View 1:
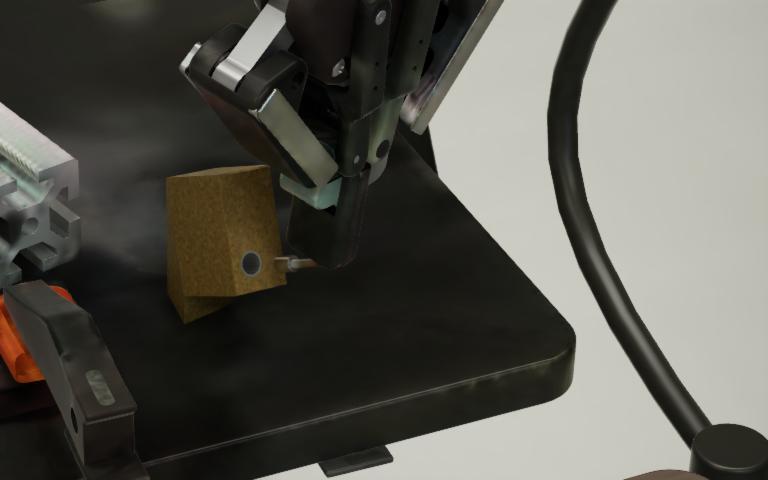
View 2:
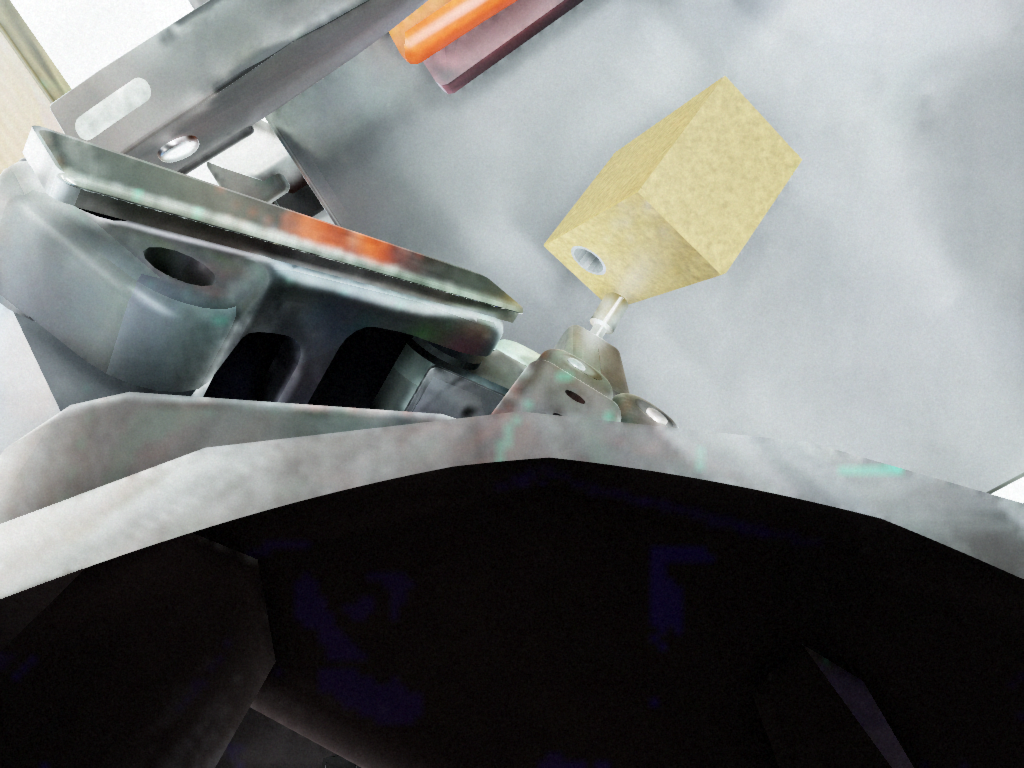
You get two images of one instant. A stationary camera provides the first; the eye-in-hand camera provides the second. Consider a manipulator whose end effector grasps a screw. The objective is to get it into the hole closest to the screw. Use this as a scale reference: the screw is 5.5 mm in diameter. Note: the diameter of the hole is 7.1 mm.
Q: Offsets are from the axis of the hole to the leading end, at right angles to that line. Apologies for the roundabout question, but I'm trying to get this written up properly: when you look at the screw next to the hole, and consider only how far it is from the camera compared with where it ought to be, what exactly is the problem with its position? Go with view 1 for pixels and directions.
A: It's too far from the camera
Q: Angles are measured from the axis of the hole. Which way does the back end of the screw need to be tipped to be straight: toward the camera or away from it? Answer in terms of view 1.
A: The back end needs to be tipped toward the camera.
